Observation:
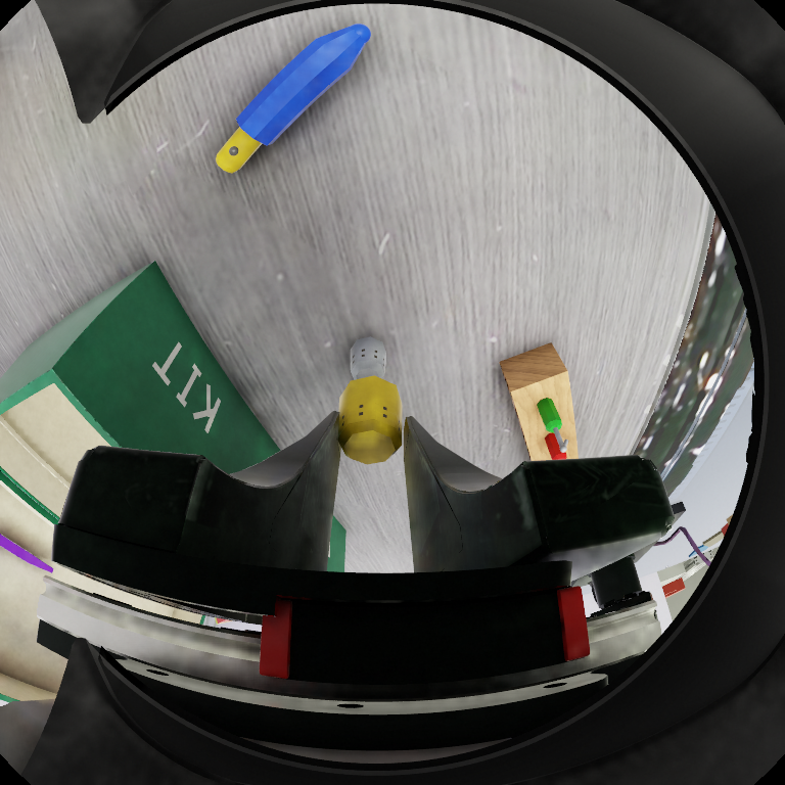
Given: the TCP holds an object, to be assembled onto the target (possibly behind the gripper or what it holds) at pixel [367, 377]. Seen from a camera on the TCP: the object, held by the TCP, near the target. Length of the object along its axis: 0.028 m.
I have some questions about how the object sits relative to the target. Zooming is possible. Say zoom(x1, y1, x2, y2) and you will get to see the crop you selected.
zoom(290, 300, 450, 460)
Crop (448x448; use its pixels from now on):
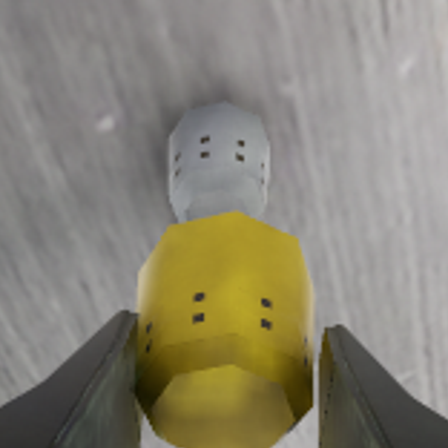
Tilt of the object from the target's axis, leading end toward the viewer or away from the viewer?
Away
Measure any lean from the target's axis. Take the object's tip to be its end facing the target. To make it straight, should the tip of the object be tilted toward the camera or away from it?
The tip should be tilted 4° toward the camera.
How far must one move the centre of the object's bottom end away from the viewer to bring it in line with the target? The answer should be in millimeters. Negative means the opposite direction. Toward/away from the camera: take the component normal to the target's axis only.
4.2
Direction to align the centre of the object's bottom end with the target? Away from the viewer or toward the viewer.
Away
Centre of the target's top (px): [217, 215]
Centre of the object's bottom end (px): [226, 279]
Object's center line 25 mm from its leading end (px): [223, 399]
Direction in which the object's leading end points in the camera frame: [-0.03, -0.63, 0.77]
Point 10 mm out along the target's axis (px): [215, 255]
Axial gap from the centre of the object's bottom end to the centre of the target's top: 20.0 mm
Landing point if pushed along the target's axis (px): [228, 196]
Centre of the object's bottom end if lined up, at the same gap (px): [214, 298]
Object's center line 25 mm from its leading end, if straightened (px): [224, 406]
